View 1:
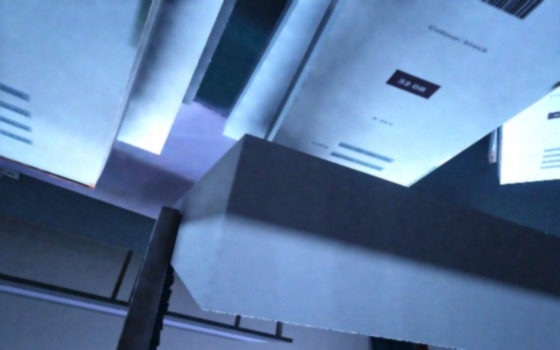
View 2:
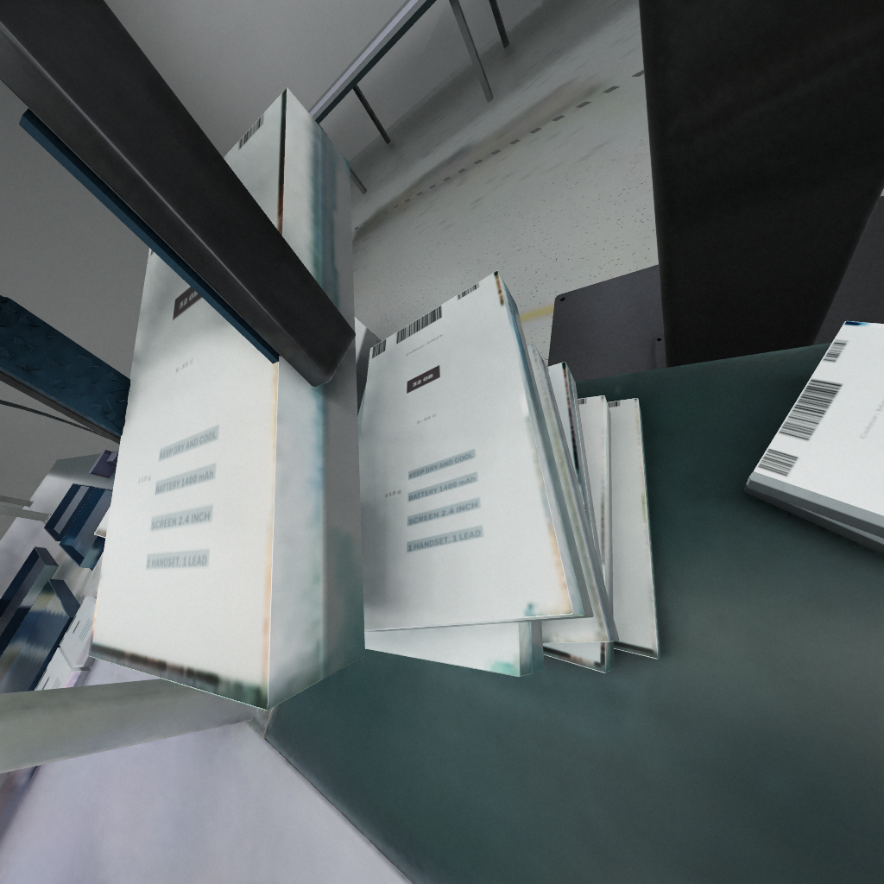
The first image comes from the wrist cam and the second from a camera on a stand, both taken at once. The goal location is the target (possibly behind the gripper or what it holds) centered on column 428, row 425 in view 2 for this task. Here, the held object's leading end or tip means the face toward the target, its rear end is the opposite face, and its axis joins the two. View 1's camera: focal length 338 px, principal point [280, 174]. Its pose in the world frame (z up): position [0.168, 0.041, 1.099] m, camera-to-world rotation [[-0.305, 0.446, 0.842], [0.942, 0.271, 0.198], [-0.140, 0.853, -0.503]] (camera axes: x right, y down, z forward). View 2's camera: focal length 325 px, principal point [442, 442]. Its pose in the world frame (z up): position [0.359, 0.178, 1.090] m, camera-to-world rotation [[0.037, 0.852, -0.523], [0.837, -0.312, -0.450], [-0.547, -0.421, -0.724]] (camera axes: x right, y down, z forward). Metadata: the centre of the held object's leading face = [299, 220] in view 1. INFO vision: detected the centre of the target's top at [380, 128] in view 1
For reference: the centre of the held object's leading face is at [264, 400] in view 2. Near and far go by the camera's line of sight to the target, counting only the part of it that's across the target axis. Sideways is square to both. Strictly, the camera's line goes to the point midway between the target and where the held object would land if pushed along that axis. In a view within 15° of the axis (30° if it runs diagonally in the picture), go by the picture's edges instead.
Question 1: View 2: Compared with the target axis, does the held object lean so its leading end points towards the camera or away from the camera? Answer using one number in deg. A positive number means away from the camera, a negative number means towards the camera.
12.3
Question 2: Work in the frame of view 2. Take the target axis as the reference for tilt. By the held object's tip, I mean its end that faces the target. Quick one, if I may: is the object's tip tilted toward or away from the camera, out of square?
Away
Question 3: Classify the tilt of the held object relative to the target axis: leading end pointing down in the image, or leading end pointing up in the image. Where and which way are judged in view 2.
Up
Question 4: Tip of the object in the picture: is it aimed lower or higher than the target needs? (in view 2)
higher
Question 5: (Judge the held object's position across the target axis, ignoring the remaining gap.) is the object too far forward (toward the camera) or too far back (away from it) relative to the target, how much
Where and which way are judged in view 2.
too far back, 20 mm
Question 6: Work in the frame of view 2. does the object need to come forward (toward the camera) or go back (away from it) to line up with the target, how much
forward, 20 mm
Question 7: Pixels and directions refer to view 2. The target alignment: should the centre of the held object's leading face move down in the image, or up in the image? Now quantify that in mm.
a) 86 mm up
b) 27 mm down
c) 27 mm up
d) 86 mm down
c
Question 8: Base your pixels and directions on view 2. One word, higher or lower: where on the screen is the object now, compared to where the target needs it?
lower
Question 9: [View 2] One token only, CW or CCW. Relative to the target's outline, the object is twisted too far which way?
CW
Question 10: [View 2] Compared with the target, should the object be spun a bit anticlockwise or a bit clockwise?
anticlockwise
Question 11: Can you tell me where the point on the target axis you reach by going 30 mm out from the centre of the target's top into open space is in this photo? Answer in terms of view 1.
[381, 182]
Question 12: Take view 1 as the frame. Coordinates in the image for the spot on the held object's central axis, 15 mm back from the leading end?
[291, 258]
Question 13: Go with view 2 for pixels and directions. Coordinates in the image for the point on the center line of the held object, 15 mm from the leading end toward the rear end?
[219, 386]
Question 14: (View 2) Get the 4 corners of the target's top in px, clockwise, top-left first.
[368, 347], [498, 269], [575, 616], [335, 632]
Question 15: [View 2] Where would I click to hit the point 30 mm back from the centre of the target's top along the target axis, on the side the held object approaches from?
[382, 388]
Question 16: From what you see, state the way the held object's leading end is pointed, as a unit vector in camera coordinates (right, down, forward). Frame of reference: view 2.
[0.50, 0.16, 0.85]
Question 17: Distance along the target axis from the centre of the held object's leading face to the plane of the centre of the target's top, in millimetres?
54 mm
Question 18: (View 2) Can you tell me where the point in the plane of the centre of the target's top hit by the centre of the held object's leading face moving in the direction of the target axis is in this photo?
[372, 458]
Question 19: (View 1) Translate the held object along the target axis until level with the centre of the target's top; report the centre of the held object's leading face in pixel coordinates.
[311, 114]
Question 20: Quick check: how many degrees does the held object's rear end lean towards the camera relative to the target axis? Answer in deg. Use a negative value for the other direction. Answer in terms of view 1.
-15.5
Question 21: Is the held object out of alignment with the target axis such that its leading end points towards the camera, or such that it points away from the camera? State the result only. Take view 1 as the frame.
Towards
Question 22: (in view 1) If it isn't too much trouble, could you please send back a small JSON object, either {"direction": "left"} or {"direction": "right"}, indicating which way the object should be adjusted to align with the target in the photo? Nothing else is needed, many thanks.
{"direction": "right"}
